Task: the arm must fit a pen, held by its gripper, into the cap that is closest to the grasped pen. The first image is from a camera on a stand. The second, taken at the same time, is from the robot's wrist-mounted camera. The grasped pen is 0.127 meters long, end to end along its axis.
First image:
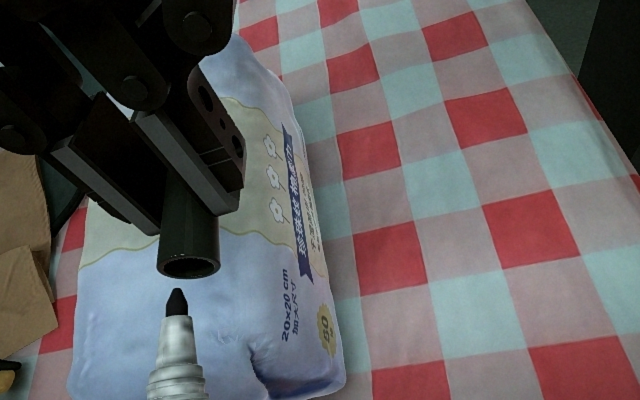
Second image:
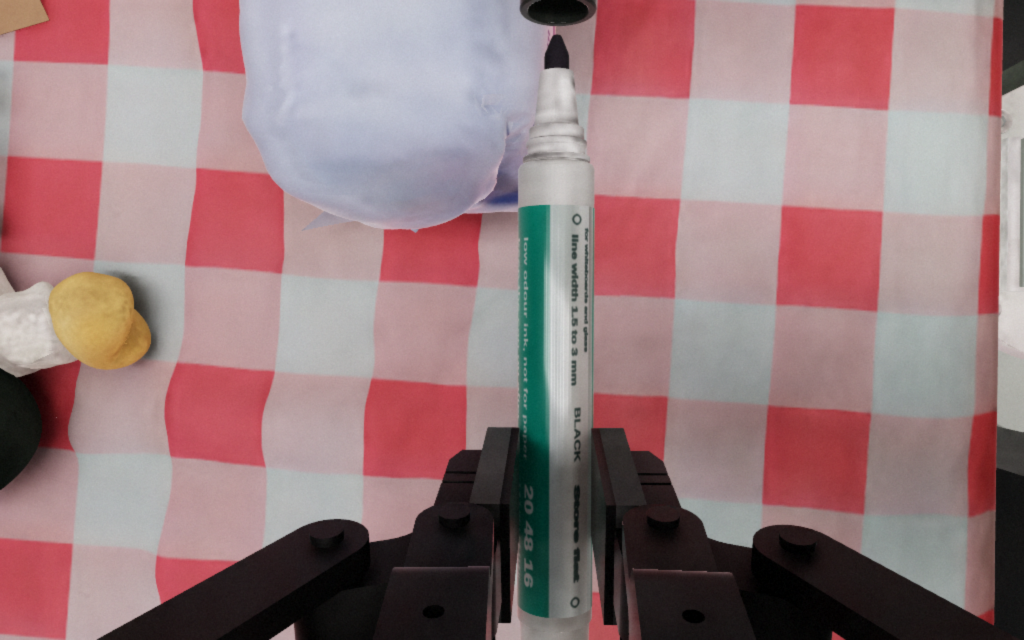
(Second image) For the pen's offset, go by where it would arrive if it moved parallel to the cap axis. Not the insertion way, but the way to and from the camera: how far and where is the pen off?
5 mm too close to the camera

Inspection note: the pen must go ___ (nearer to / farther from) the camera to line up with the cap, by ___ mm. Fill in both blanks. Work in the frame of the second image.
Farther from, 5 mm

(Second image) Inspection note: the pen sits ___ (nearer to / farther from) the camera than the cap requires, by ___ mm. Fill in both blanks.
Nearer to, 5 mm

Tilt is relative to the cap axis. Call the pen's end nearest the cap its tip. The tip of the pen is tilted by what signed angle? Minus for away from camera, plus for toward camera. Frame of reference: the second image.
+2°

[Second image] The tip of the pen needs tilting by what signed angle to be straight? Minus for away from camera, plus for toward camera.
-2°

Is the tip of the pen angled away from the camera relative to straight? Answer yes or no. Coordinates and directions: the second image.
no
